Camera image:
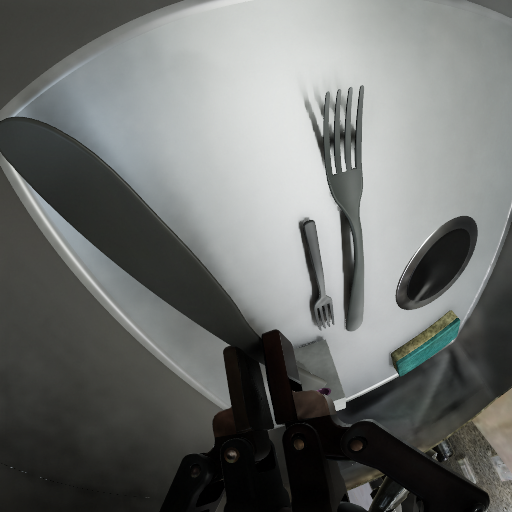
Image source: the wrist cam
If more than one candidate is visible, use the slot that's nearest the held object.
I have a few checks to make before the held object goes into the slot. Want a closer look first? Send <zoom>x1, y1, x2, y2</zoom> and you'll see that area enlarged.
<zoom>270, 320, 370, 420</zoom>
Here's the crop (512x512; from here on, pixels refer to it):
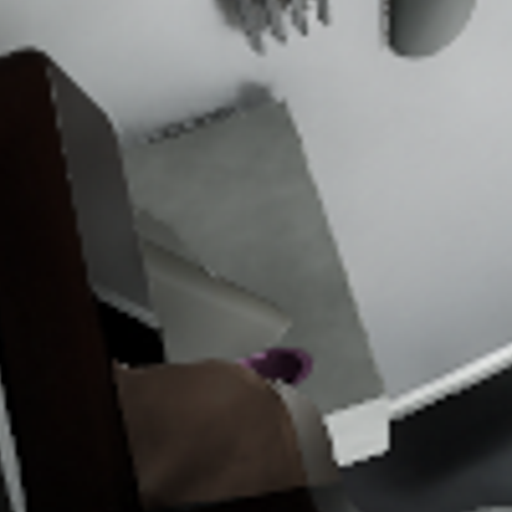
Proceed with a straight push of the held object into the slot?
Not yet. Swing the held object's rear end 10° right and 6° to the far side, pivoting on its leading end. Shift the held object 3.1 mm left and 4.8 mm to the near side. Then push it straight in.
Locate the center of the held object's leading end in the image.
(243,348)
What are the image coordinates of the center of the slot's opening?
(233,382)
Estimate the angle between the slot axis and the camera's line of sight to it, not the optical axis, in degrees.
18
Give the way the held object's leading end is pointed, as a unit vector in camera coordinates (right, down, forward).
[0.43, 0.59, 0.69]
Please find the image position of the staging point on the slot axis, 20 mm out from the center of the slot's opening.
(219,342)
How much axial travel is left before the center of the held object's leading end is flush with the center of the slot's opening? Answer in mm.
Unclear from this far: probably 0 to 17 mm. A closer look would help.
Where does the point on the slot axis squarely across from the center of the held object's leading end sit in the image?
(232,381)
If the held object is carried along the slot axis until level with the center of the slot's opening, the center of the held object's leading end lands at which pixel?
(244,348)
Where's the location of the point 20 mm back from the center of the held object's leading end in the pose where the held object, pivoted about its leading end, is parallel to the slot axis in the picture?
(231,305)
